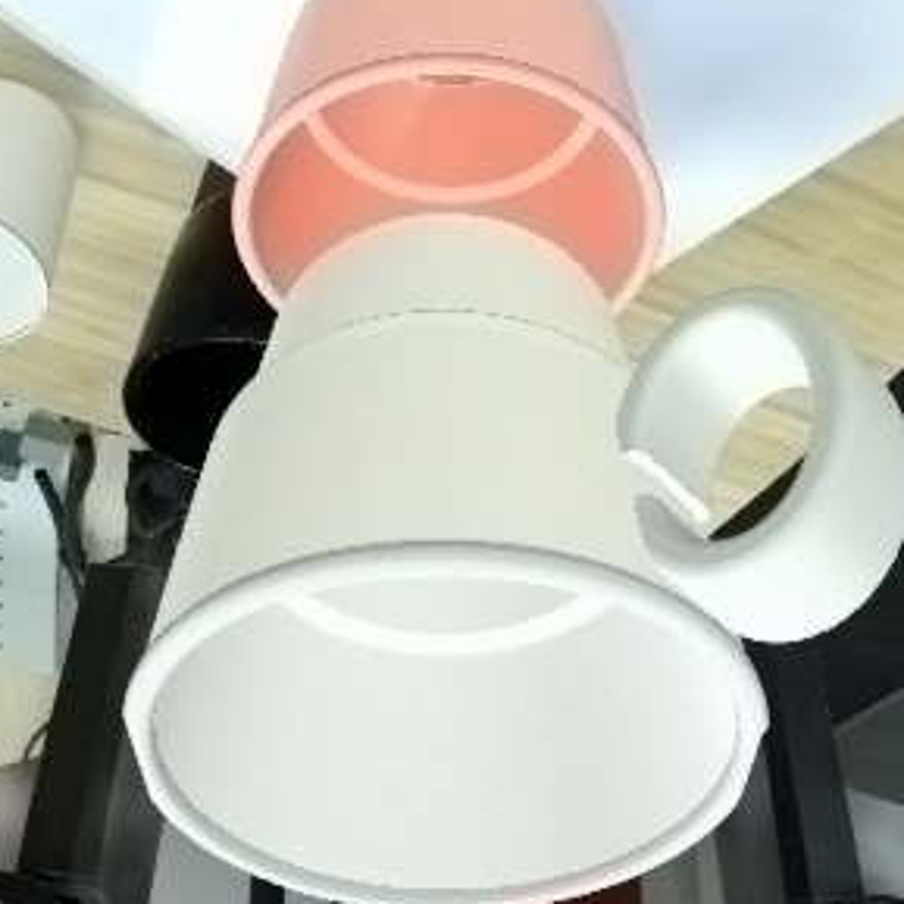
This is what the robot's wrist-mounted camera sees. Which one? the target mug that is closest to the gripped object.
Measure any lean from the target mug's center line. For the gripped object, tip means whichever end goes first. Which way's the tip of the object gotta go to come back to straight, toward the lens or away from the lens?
Toward
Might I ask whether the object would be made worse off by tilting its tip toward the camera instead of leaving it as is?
No
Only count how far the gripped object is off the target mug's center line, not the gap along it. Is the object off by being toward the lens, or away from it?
Away from the lens, 4.7 mm.
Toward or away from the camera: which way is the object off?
Away from the camera
